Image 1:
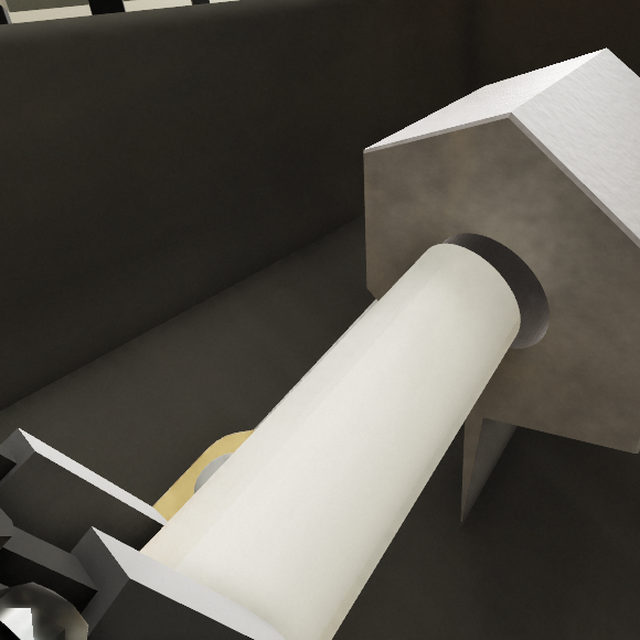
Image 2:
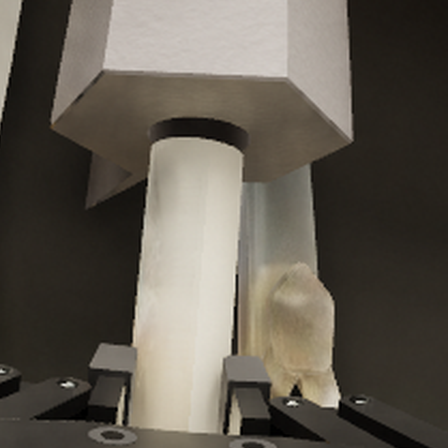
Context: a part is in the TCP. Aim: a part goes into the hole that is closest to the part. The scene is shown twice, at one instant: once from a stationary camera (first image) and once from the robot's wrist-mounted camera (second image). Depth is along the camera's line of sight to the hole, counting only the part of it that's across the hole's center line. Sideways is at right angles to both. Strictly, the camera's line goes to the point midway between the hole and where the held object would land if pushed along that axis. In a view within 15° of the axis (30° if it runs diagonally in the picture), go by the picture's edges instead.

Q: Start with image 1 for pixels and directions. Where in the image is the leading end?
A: (468, 293)
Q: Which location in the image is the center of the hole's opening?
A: (488, 291)
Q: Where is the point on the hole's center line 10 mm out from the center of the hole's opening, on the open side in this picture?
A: (452, 334)
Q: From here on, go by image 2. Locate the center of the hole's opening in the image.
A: (199, 137)
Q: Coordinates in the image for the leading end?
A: (197, 151)
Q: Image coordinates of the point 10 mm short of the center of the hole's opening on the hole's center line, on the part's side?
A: (195, 184)
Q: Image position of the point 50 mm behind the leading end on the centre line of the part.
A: (175, 406)
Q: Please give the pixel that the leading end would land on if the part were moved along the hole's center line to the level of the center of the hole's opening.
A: (198, 133)
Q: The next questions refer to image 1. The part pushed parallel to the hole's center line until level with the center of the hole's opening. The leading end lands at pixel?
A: (482, 277)
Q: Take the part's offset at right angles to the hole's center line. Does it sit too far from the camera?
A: No.
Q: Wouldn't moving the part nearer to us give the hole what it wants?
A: No
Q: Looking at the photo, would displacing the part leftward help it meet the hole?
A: No
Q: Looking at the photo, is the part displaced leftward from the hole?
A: Yes
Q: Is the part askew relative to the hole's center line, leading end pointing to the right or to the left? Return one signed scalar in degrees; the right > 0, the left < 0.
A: -3
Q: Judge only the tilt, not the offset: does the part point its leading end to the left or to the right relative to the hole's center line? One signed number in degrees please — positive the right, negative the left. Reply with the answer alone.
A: -3
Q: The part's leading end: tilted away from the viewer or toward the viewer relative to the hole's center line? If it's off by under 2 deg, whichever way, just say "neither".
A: toward
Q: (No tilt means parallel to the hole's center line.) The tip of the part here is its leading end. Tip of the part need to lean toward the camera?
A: No
